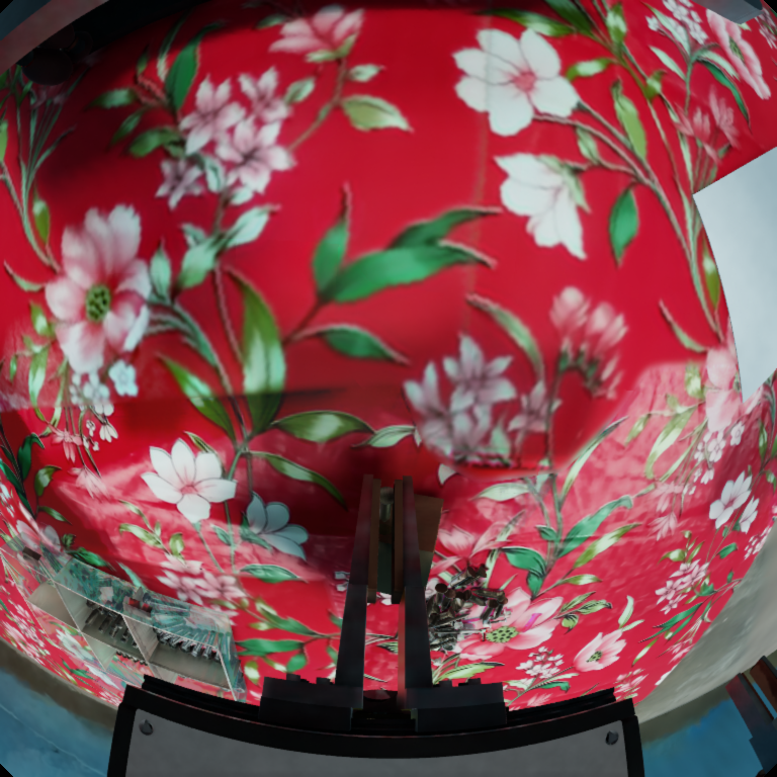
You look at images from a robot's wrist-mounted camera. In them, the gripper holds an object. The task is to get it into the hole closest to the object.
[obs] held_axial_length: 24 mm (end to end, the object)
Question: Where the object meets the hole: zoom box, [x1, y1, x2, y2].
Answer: [340, 450, 450, 560]
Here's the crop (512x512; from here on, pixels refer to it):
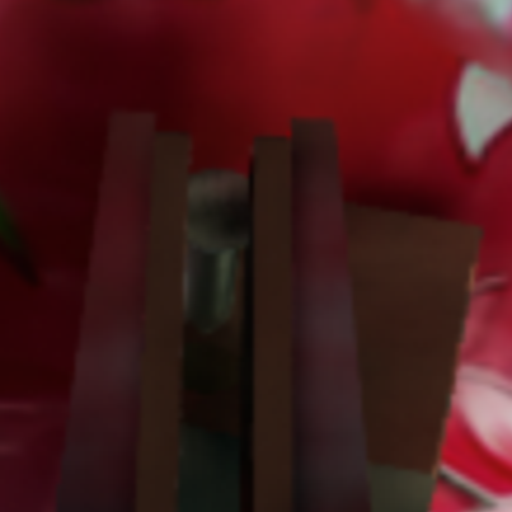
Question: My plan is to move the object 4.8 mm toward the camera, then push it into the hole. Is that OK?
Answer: No. Tilt the object's back end 26° away from the camera, pivoting on its leading end. Then make that move, and guide it straight in.
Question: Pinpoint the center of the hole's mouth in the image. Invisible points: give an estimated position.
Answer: (203, 367)
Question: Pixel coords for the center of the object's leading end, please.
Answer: (204, 332)
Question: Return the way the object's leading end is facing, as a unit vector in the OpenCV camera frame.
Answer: [-0.05, 0.73, 0.68]
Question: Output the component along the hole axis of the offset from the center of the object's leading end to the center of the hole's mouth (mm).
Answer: 0.5 mm
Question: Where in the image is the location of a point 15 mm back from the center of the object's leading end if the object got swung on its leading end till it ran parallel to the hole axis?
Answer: (219, 206)
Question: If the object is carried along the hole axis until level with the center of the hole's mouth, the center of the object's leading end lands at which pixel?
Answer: (204, 336)
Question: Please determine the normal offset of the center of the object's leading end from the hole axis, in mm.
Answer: 4.8 mm
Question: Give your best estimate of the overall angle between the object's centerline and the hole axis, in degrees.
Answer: 26°
